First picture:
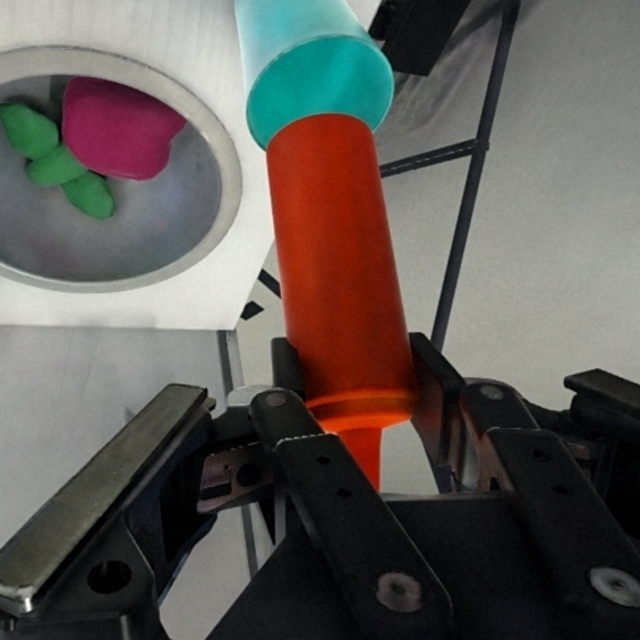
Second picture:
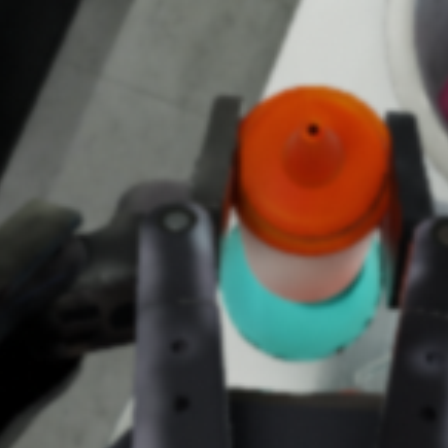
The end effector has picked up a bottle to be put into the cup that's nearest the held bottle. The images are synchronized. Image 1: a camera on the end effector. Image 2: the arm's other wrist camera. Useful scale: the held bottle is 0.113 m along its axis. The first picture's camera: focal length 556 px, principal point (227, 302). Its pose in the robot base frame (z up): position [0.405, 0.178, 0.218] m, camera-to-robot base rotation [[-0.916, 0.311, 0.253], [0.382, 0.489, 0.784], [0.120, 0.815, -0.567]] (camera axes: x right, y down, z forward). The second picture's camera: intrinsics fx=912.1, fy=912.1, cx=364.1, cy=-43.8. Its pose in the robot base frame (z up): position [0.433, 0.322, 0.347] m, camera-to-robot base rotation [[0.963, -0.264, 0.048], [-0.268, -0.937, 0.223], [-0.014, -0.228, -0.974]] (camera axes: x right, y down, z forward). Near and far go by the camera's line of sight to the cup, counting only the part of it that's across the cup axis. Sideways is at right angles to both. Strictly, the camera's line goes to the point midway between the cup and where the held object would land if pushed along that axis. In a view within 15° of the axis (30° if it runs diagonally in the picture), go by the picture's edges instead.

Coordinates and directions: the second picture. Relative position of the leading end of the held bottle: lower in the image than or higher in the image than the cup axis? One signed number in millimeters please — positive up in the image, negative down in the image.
10

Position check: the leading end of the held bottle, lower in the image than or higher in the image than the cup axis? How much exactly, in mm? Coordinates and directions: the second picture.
10 mm higher

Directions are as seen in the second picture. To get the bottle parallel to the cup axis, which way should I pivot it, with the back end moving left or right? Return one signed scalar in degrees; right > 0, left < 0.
-5

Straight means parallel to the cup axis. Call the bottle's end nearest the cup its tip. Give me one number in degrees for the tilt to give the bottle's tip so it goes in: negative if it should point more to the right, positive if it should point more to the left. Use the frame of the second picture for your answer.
-5°

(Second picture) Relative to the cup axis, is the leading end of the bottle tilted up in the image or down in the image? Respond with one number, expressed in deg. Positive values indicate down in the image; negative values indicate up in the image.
13

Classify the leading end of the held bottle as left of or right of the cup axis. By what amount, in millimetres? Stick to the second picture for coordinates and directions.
2 mm right

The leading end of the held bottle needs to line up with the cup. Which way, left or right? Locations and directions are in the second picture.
Left
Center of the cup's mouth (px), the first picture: (319, 106)
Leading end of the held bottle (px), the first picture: (318, 146)
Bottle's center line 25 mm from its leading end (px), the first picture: (327, 211)
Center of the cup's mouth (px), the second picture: (301, 273)
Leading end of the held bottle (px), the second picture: (306, 238)
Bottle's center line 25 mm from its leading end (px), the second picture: (307, 221)
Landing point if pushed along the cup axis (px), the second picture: (307, 236)
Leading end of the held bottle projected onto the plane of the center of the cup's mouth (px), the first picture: (314, 133)

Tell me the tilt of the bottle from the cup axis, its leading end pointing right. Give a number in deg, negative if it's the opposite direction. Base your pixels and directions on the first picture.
8

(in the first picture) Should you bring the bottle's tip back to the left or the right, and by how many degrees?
The left, 8°

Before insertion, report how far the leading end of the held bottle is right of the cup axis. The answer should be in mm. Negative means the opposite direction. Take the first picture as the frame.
-4

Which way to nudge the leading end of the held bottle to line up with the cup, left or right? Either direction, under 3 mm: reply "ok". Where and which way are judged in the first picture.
Right
